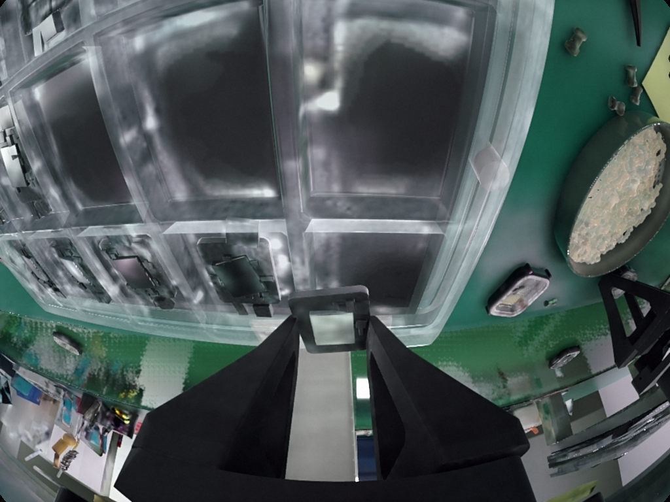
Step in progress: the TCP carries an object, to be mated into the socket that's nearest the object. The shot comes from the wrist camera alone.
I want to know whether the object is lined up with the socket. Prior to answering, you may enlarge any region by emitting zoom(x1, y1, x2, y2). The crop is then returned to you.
zoom(180, 140, 540, 500)
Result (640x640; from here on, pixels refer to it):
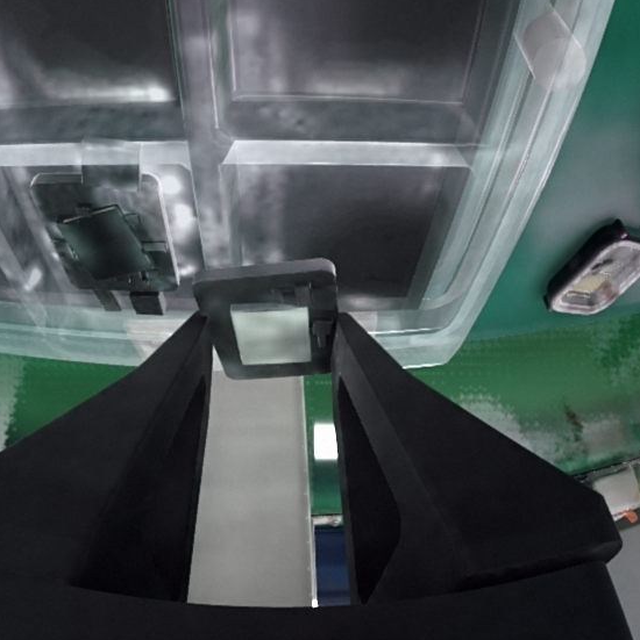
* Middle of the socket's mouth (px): [338, 278]
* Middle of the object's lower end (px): [274, 321]
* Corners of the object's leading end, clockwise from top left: [190, 269], [333, 256], [342, 361], [228, 370]
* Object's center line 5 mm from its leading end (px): [273, 339]
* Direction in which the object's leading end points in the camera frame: [0.00, -0.62, 0.79]
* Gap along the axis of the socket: 4.9 mm
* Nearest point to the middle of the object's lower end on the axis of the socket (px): [339, 297]
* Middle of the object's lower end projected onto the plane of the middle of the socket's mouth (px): [274, 304]
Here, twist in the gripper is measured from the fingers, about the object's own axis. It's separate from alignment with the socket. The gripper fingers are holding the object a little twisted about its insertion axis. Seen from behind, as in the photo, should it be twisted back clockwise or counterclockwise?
Clockwise
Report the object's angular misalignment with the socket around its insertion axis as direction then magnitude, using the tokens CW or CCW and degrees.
CCW 8.8
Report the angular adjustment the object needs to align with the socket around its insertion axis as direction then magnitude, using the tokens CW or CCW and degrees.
CW 8.8
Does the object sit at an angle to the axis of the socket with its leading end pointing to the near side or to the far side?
Far side
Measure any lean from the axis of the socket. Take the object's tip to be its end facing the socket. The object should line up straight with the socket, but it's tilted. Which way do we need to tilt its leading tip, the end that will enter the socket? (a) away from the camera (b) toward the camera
b
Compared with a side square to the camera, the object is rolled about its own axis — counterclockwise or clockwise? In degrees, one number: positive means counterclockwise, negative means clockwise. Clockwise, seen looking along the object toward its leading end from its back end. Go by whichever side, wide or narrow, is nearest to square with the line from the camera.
8.5
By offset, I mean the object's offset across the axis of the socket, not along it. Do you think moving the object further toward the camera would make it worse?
No
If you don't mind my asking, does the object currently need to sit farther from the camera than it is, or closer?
closer
